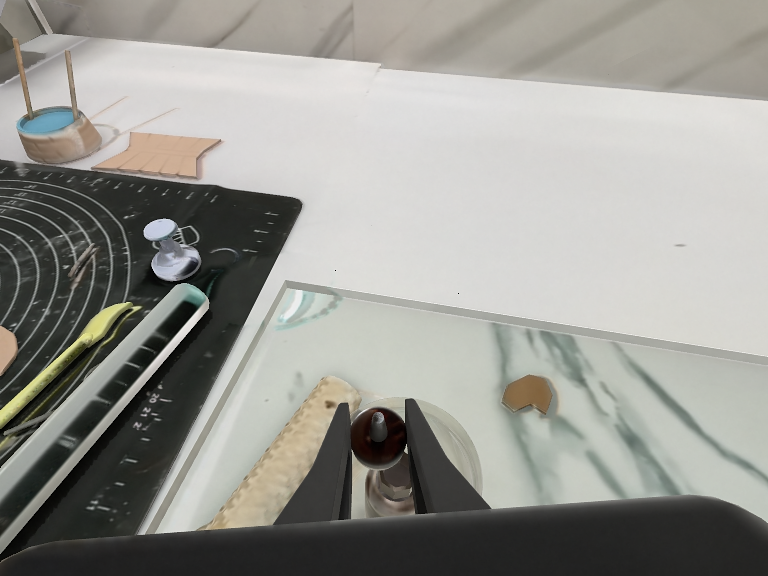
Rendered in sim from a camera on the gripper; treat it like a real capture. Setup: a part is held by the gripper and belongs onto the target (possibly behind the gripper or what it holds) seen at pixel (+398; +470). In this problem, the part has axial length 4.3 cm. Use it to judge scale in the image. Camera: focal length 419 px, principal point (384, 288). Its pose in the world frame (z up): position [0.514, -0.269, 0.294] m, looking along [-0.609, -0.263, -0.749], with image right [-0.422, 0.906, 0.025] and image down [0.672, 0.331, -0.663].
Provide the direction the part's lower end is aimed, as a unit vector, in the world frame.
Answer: [-0.20, -0.07, -0.98]

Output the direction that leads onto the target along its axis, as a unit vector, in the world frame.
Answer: [0.00, 0.00, -1.00]

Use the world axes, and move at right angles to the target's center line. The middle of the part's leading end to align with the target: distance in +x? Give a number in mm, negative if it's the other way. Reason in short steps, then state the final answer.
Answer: Move right ≈ 8.7 mm, along [-0.33, 0.94, 0.00]
Move away from the camera ≈ -5.7 mm, along [-0.94, -0.33, 0.00]
x: 8.7 × -0.33 + -5.7 × -0.94 = 2.5 mm
Answer: 2.5

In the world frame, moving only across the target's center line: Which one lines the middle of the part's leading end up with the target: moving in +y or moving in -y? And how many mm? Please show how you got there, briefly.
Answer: Move right ≈ 8.7 mm, along [-0.33, 0.94, 0.00]
Move away from the camera ≈ -5.7 mm, along [-0.94, -0.33, 0.00]
y: 8.7 × 0.94 + -5.7 × -0.33 = 10.1 mm
Answer: +y, 10.1 mm

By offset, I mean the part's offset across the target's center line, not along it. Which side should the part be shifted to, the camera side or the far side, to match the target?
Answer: The camera side, 5.7 mm.

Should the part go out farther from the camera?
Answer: No

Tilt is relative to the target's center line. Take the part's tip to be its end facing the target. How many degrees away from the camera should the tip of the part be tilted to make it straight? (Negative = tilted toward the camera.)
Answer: -12°

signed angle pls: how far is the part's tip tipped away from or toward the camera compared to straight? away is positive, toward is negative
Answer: +12°
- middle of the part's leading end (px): (378, 441)
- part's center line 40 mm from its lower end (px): (378, 419)
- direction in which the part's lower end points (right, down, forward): [-0.01, 0.49, 0.87]
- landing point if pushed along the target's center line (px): (378, 453)
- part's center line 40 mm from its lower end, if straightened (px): (380, 391)
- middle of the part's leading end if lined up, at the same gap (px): (400, 459)
